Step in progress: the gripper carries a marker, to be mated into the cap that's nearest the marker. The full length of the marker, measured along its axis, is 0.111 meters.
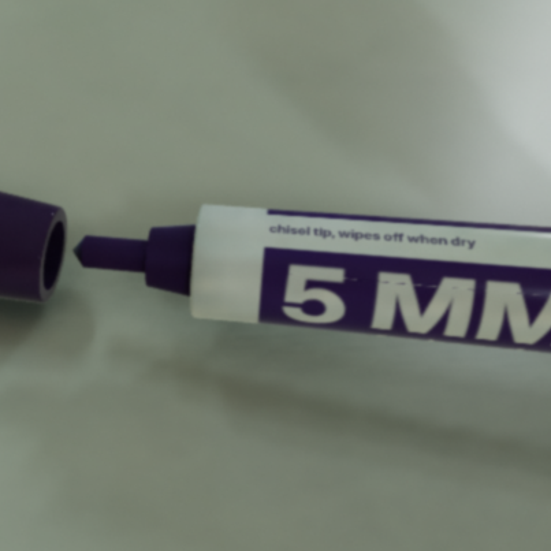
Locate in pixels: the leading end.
(72, 250)
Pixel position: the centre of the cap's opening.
(53, 255)
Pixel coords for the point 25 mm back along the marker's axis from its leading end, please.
(237, 263)
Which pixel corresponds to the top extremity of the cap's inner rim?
(60, 220)
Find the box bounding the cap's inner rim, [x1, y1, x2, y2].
[43, 220, 64, 290]
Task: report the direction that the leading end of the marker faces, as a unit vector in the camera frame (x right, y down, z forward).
[-0.97, -0.08, 0.22]
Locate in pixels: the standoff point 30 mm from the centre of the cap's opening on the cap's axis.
(243, 291)
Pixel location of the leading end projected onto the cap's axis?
(75, 259)
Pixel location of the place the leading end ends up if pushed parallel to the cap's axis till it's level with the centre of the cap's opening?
(50, 246)
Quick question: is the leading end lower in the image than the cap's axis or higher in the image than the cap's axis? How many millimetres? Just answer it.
1.3 mm higher
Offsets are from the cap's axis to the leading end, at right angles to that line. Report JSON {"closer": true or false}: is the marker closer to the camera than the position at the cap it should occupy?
{"closer": true}
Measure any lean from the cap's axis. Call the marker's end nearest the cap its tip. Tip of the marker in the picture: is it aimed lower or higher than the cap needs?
lower
